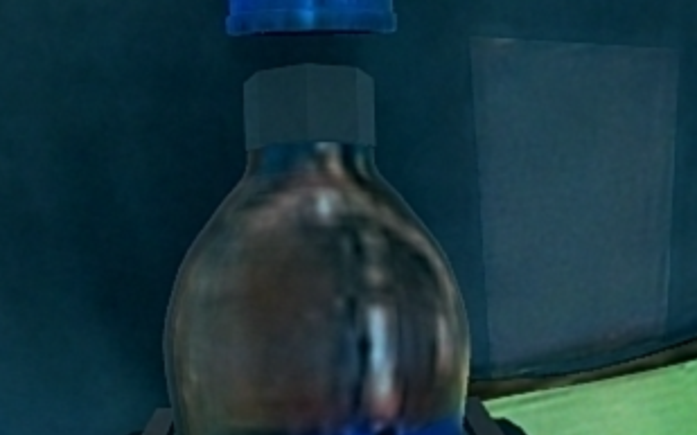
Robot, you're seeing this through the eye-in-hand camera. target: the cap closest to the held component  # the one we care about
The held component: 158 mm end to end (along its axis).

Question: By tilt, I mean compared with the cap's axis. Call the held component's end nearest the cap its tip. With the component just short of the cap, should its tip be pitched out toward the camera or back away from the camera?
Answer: Out toward the camera

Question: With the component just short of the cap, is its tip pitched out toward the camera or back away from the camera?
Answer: Back away from the camera

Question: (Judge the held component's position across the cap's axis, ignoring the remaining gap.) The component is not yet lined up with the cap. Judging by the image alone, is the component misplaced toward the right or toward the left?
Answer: Toward the left

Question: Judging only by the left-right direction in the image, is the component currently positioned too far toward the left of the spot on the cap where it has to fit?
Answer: Yes
